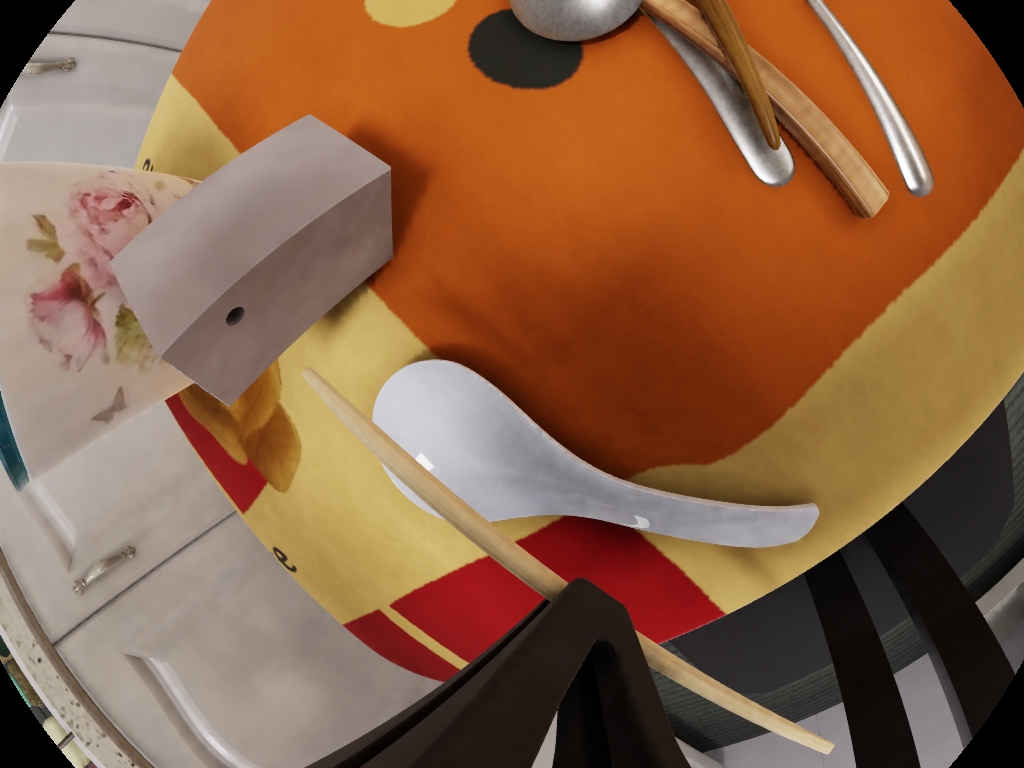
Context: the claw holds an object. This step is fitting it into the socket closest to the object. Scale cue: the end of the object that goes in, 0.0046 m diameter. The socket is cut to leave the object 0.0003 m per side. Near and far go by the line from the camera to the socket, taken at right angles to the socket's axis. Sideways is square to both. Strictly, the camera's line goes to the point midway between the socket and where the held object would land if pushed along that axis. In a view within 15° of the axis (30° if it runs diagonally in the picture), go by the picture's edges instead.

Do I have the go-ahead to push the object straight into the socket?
Not yet. Shift the object 3.7 mm down in the image and 2.4 mm towards the camera. Then push it straight in.
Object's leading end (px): [305, 370]
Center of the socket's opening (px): [235, 316]
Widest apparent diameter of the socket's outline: 23 px
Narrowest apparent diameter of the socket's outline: 13 px
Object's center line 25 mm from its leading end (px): [388, 452]
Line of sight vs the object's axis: 65 deg
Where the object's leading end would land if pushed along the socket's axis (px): [250, 309]
